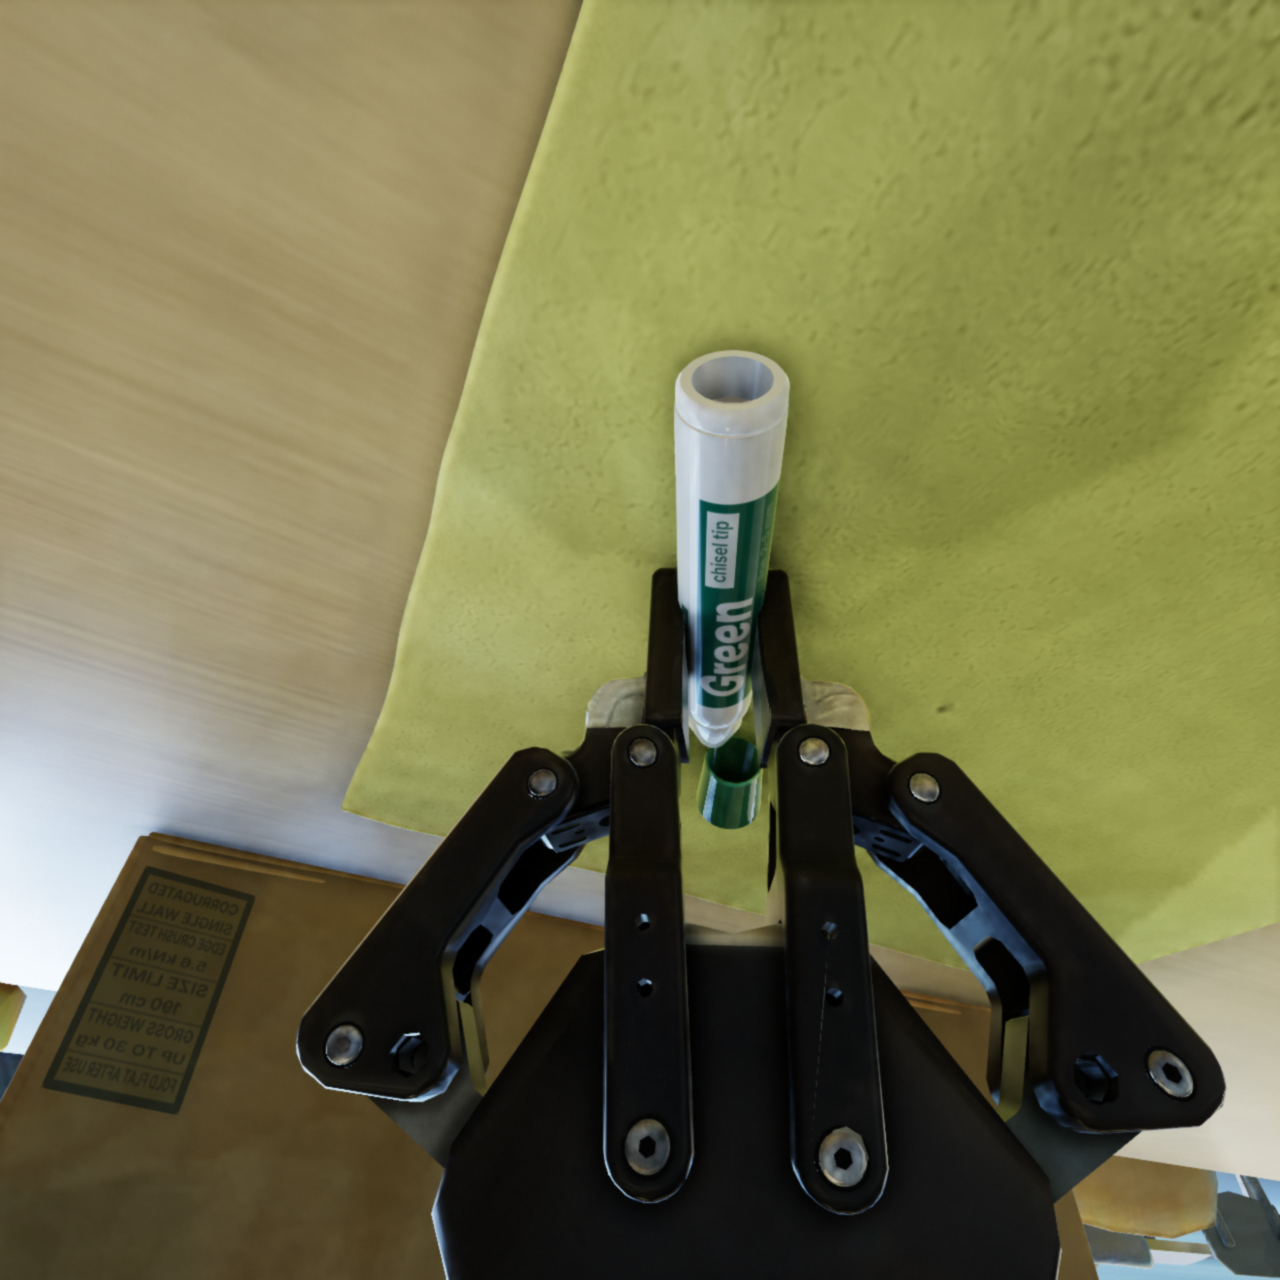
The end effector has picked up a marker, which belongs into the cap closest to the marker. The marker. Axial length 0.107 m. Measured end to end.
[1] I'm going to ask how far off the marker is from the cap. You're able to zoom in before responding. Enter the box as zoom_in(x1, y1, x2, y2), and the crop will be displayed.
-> zoom_in(570, 600, 820, 850)
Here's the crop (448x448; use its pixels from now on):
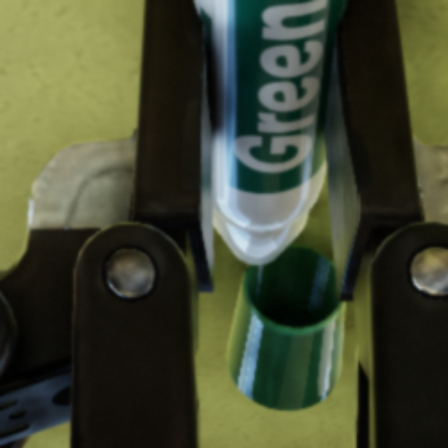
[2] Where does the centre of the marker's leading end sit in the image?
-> [256, 241]
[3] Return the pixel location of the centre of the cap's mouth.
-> [293, 286]
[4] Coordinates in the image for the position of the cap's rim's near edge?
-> [289, 327]
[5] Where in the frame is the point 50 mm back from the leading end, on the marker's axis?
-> [268, 31]
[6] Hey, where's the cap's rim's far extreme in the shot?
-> [297, 246]
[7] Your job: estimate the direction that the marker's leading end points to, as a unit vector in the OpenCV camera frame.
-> [0.05, 0.61, 0.79]
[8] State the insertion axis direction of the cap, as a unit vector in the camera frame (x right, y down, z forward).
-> [0.02, 0.67, 0.74]
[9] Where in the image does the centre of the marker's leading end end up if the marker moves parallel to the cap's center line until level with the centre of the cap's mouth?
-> [253, 272]
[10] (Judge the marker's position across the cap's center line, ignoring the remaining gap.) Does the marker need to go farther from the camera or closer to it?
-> Closer to the camera, by 1.5 mm.
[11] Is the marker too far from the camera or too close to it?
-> Too far from the camera, by 1.5 mm.
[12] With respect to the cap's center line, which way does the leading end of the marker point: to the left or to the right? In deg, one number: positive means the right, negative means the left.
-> +1.0
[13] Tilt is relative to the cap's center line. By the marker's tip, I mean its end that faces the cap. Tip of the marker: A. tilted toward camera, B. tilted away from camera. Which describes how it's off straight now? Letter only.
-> B
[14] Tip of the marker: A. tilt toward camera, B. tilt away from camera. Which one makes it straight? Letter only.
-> A
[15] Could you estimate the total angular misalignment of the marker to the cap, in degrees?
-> 4.7°
